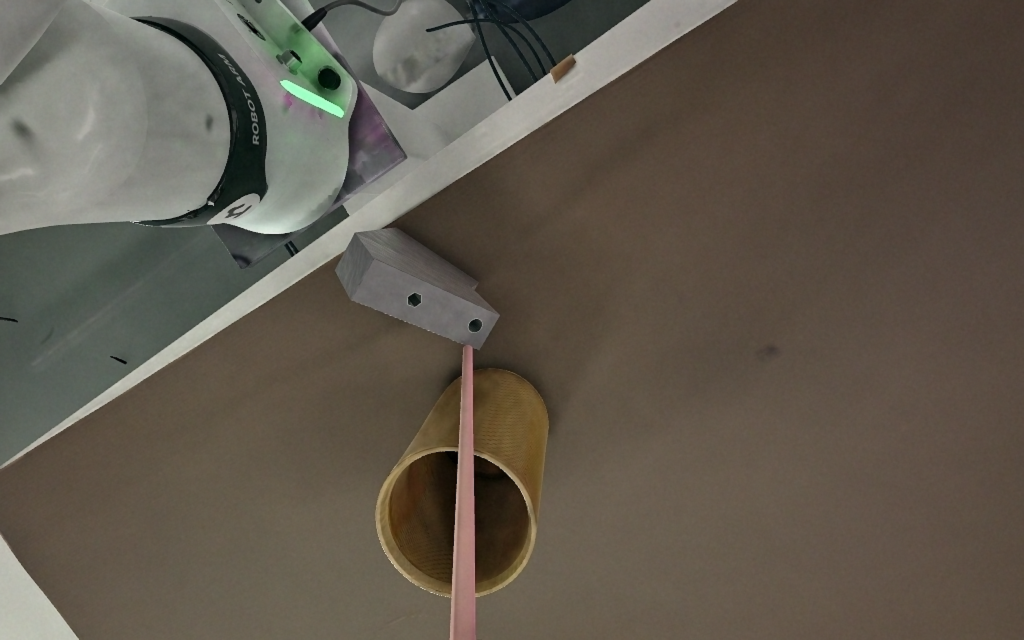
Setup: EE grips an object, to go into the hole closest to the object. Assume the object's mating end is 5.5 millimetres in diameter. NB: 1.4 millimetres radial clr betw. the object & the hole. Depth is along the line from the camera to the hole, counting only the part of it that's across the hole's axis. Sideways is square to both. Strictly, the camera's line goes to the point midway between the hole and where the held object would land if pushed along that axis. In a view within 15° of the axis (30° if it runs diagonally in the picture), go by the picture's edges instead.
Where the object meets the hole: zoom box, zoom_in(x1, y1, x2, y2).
zoom_in(420, 300, 520, 400)
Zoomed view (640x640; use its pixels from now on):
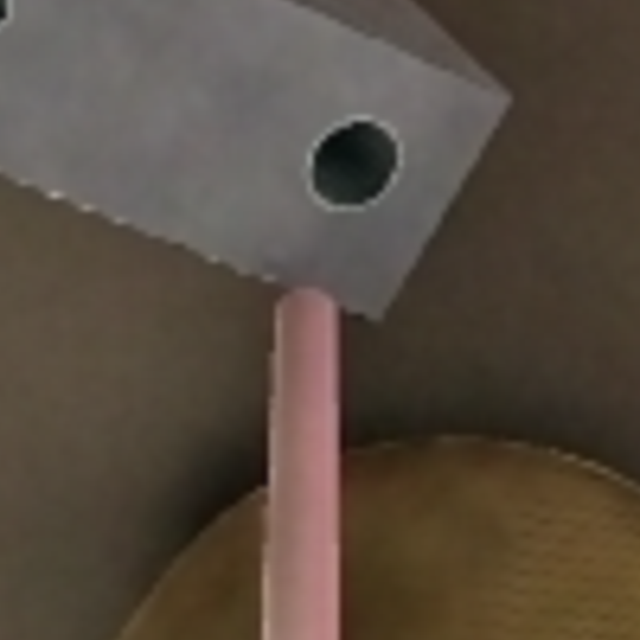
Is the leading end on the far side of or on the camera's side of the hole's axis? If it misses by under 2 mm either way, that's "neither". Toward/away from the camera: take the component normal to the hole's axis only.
far side
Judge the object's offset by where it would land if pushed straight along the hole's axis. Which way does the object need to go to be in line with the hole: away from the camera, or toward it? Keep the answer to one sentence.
It needs to go toward the camera.
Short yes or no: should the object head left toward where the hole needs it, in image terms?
No
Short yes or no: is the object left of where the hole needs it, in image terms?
Yes
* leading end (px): (306, 305)
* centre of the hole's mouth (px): (354, 164)
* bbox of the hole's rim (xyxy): [310, 121, 397, 207]
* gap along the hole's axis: 3.5 mm
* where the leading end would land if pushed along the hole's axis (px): (291, 287)
